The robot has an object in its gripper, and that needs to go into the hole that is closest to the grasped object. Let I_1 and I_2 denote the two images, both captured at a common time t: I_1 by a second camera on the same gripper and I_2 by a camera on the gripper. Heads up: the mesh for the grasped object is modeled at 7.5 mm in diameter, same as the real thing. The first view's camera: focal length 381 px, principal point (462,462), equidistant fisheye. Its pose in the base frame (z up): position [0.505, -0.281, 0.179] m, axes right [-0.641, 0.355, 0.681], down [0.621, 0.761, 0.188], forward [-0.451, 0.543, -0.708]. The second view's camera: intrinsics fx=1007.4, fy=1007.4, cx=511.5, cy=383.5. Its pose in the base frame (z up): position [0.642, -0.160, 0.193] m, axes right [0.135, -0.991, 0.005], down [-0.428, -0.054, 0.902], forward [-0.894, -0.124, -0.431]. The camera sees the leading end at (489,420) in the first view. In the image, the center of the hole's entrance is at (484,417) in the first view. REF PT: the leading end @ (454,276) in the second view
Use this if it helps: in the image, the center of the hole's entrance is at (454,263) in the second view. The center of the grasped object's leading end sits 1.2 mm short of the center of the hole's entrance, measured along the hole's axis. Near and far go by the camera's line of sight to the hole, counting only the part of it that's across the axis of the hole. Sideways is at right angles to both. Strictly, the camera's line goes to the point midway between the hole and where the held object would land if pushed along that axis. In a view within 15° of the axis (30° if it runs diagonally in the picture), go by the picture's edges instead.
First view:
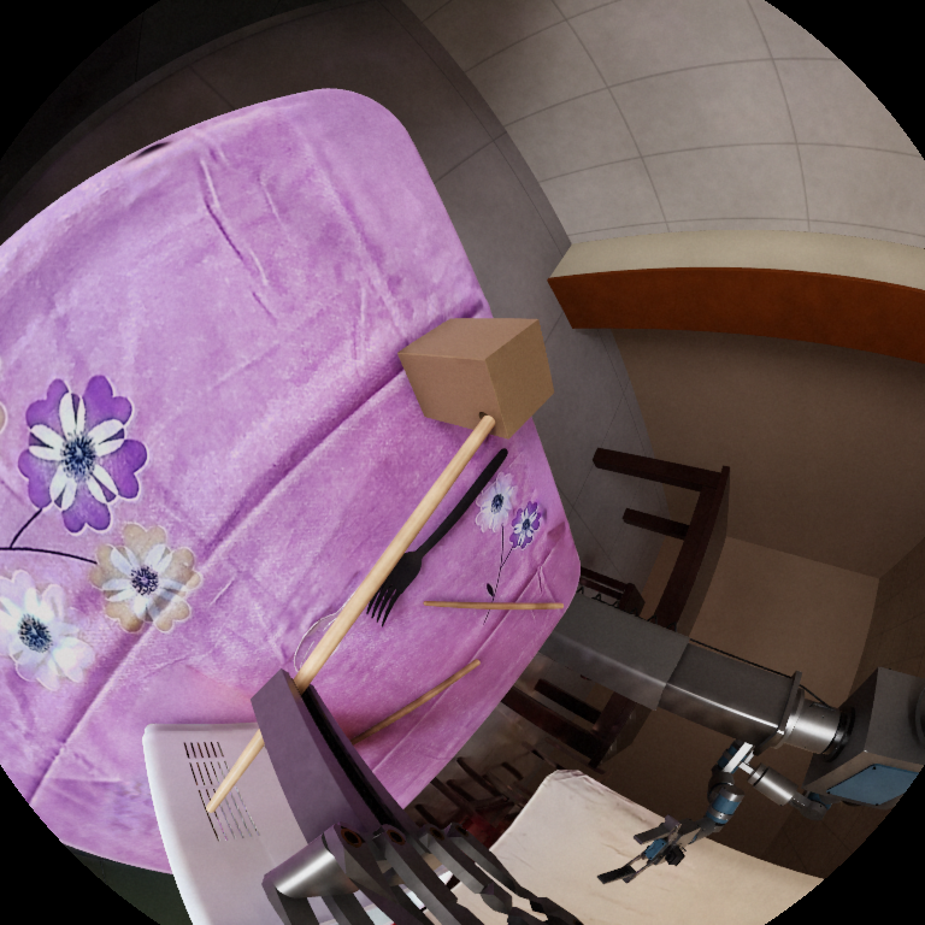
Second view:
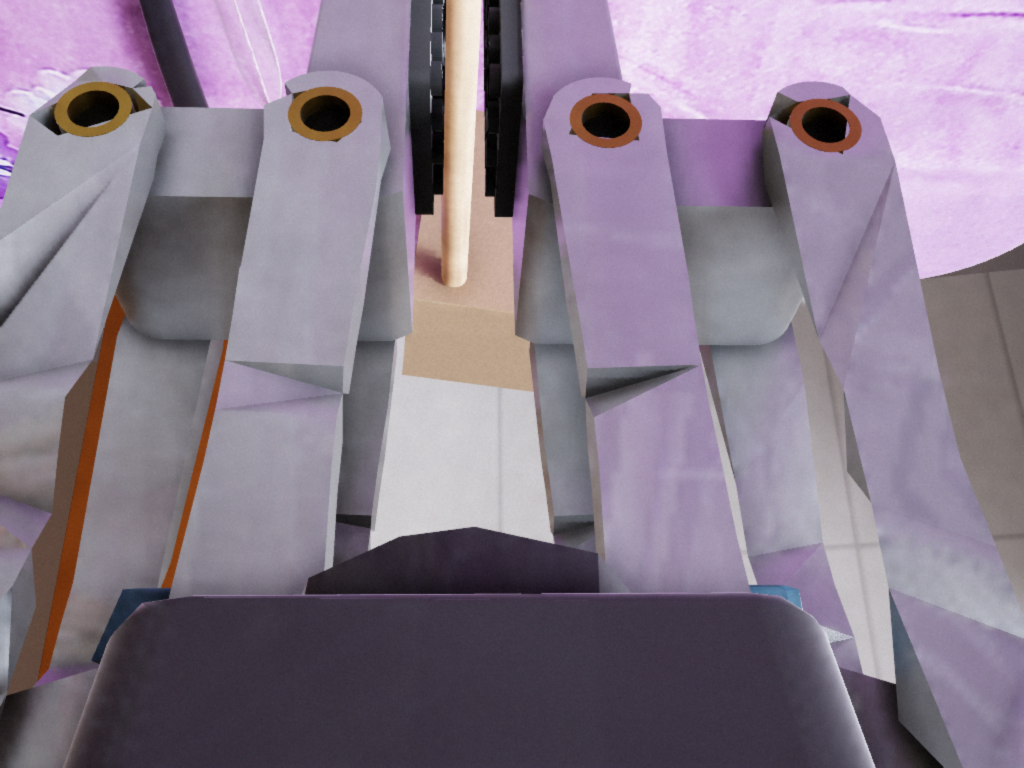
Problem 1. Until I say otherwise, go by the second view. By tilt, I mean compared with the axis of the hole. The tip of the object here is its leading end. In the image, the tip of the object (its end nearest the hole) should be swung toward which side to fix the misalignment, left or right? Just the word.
left
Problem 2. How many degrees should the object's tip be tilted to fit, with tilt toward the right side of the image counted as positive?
-3°
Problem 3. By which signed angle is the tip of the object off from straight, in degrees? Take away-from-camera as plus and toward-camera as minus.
+10°
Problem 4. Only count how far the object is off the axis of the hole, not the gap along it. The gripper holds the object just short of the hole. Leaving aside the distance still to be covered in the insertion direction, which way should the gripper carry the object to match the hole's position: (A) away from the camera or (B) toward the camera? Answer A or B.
A
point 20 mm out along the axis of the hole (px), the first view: (462,438)
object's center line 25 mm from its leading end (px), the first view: (468,450)
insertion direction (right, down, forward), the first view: [0.64, -0.62, 0.45]
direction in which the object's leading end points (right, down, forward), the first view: [0.50, -0.69, 0.52]
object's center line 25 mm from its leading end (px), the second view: (455,241)
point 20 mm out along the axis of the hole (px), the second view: (460,226)
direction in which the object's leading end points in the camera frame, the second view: [-0.06, 0.28, 0.96]
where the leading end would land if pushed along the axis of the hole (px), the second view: (453,278)
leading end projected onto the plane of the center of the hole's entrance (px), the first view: (491,418)
